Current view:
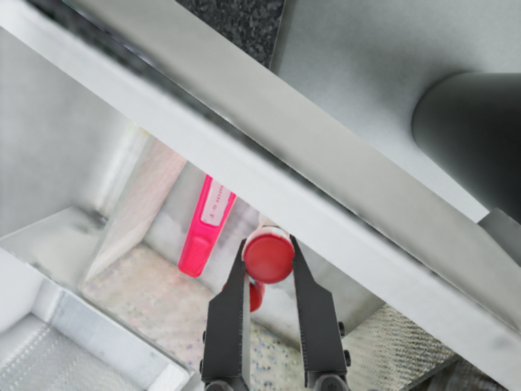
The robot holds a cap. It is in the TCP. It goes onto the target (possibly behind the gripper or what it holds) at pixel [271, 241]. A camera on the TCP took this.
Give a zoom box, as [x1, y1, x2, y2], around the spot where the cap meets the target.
[220, 200, 320, 300]
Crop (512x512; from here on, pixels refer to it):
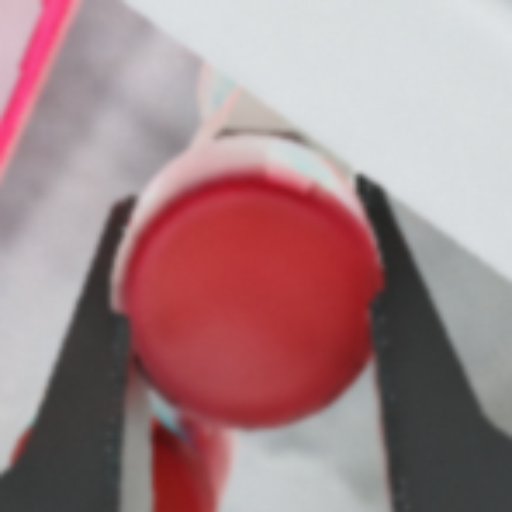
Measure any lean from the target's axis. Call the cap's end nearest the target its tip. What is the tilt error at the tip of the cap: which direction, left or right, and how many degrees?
Left, 4°
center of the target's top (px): [264, 209]
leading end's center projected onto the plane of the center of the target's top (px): [267, 212]
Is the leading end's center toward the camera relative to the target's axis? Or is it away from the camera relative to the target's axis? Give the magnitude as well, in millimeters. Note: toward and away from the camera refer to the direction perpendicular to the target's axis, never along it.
0 mm
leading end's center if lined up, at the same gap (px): [248, 254]
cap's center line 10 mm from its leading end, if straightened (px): [228, 318]
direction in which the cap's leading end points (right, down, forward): [0.05, -0.12, 0.99]
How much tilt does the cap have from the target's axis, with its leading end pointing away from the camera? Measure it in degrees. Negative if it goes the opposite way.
17
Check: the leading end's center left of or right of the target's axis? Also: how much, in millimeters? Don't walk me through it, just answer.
0 mm
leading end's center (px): [251, 256]
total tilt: 18 degrees
